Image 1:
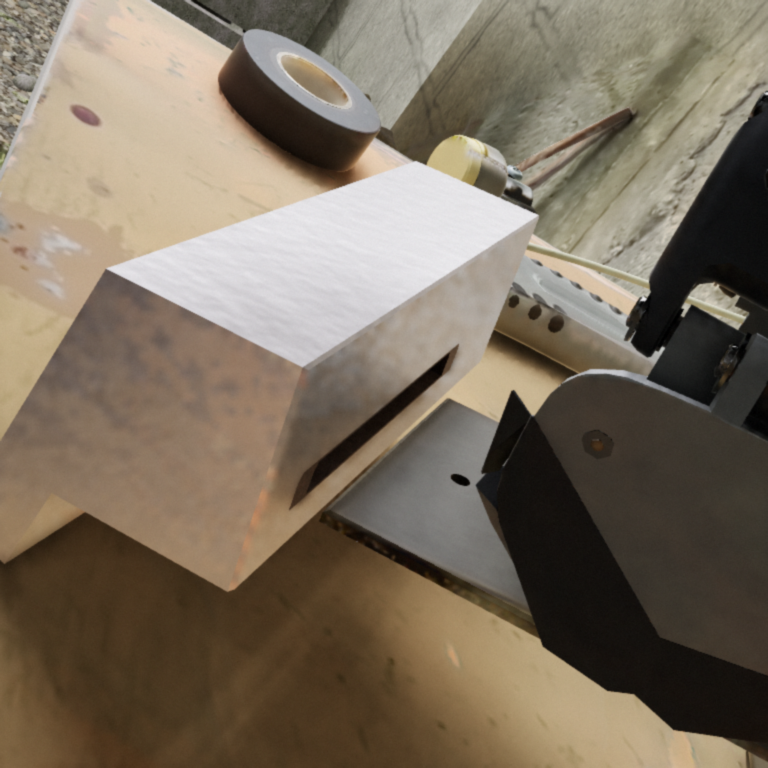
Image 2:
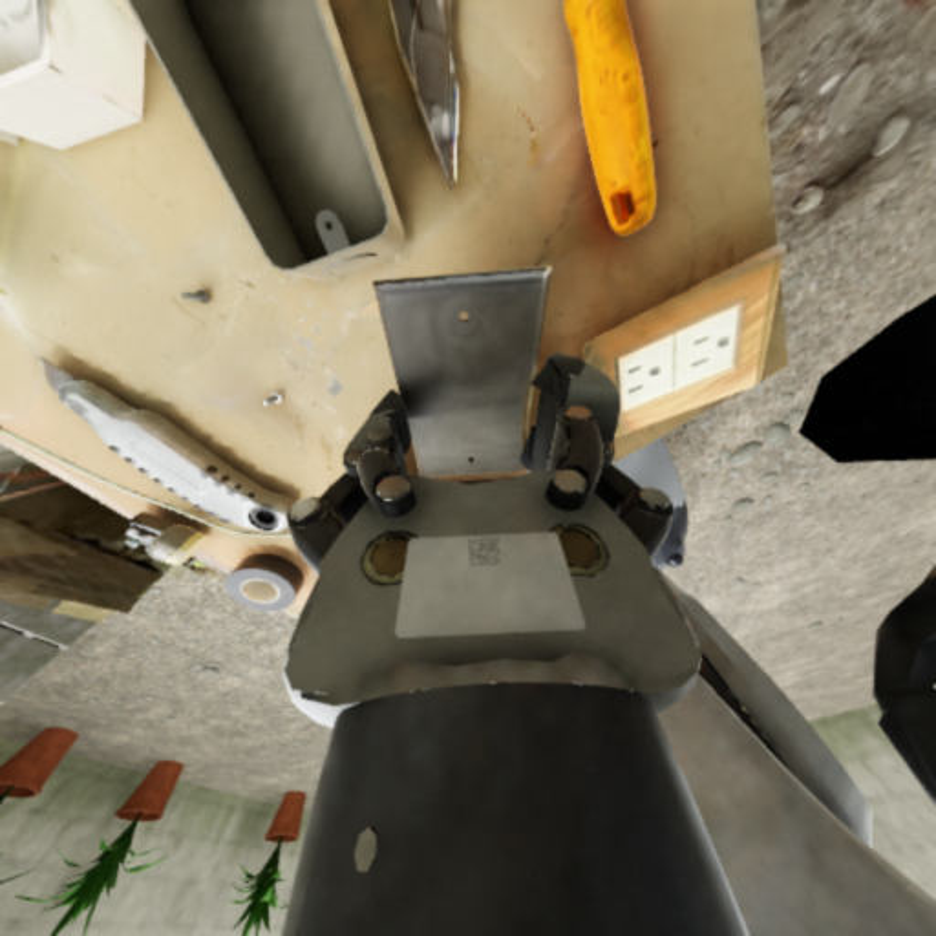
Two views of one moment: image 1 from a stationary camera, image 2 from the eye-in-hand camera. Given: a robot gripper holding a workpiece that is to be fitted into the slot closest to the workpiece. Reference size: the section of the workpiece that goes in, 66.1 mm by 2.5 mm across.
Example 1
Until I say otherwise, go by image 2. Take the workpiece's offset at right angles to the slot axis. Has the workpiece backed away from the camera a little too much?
Yes
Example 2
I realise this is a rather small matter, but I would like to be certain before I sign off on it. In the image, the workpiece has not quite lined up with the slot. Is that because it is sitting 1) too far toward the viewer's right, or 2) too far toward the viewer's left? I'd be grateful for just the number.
1
